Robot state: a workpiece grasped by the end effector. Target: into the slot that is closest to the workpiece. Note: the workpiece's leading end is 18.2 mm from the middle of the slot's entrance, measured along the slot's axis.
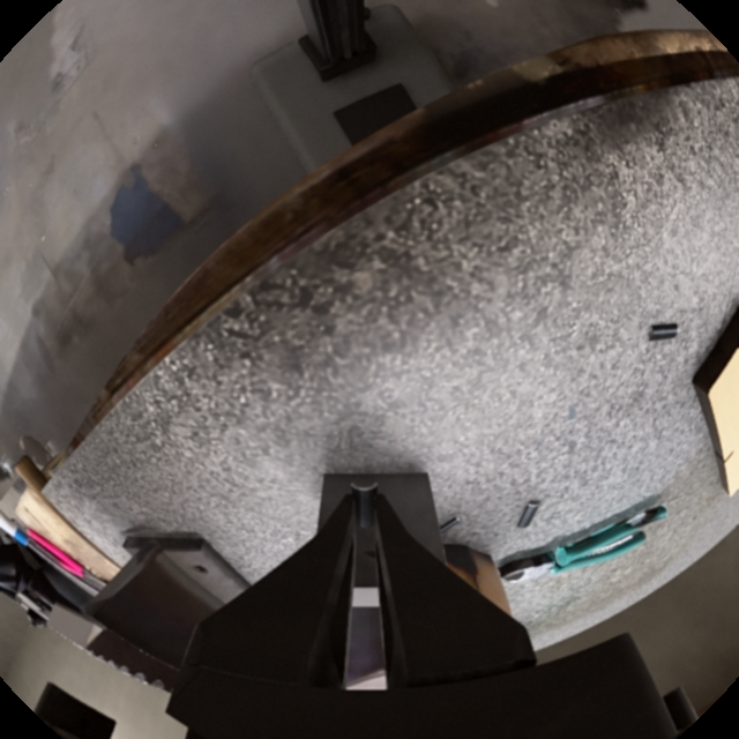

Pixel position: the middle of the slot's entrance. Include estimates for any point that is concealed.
(375, 554)
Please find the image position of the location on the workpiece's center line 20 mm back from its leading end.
(364, 493)
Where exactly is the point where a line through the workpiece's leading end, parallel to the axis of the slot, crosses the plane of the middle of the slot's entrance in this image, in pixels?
(365, 550)
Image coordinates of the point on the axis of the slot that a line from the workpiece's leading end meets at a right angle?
(376, 529)
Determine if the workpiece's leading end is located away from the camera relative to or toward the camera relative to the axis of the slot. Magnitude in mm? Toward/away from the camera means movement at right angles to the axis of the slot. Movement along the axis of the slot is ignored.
Away, 2.0 mm
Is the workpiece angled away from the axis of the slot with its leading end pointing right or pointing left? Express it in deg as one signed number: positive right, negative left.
1
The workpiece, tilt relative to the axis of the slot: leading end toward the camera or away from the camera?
Away
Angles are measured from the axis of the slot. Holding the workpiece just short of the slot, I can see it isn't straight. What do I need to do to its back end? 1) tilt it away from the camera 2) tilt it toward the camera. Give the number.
1
